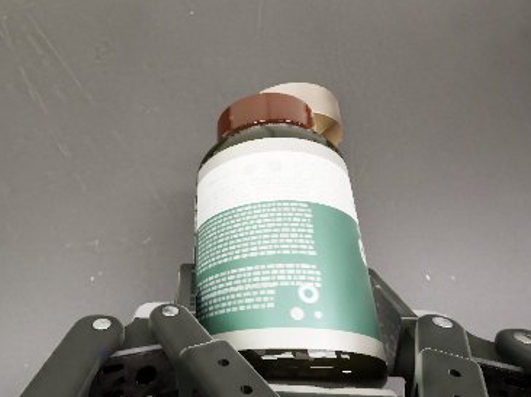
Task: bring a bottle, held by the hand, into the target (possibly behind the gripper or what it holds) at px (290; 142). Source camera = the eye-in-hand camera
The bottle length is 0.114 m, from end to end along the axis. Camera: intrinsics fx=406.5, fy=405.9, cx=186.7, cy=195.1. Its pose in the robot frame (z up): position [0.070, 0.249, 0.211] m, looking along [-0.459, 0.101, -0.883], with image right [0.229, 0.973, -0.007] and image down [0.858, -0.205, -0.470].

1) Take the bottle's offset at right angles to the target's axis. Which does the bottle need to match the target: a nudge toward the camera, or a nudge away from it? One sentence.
It needs a nudge away from the camera.
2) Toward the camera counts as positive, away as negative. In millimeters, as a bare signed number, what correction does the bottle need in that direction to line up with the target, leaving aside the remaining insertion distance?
-27.5
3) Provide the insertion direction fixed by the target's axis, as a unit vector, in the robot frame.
[-0.97, 0.24, 0.00]
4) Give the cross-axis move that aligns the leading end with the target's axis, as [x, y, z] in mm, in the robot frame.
[4.3, 17.7, -23.6]
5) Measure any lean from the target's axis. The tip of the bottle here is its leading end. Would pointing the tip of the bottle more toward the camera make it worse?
No
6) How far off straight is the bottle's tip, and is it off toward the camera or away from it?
4°, away from the camera
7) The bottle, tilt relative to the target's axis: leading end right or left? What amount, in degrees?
1° right
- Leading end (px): (264, 127)
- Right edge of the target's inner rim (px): (341, 135)
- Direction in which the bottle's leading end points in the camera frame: [0.04, -0.85, 0.52]
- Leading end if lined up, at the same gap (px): (292, 155)
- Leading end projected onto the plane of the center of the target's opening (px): (263, 114)
